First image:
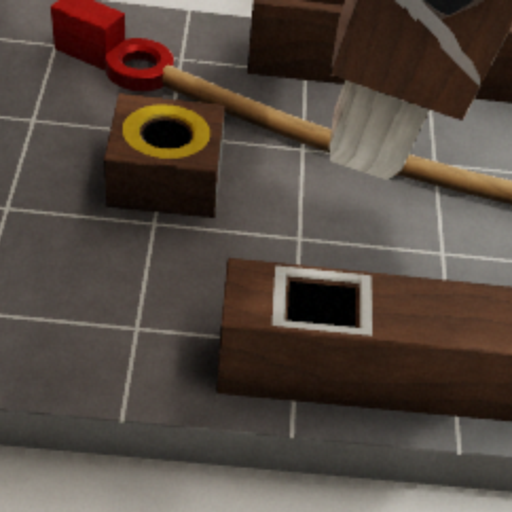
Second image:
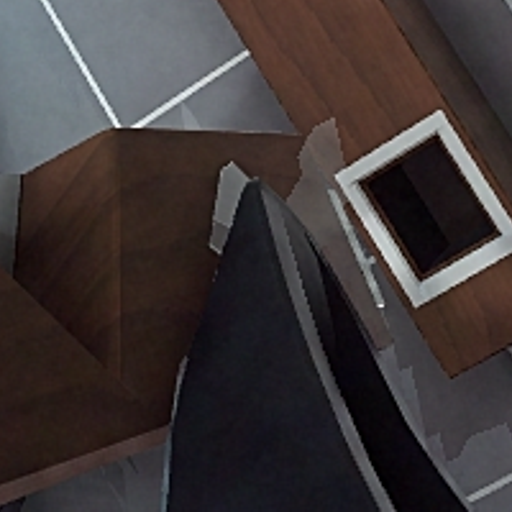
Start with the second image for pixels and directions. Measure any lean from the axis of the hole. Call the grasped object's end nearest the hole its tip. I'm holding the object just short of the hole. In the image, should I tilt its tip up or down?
Up
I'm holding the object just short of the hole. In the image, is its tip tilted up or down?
Down
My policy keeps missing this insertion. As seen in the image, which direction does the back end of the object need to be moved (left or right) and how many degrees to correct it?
Right, 5 degrees
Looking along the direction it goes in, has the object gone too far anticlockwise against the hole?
No
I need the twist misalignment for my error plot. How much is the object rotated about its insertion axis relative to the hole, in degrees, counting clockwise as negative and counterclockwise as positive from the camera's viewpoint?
-5°
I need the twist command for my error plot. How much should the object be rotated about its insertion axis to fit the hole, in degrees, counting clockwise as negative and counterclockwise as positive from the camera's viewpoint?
5°
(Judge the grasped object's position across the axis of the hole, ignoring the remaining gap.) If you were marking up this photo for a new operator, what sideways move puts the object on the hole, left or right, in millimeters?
Right, 3.8 mm
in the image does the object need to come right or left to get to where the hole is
right
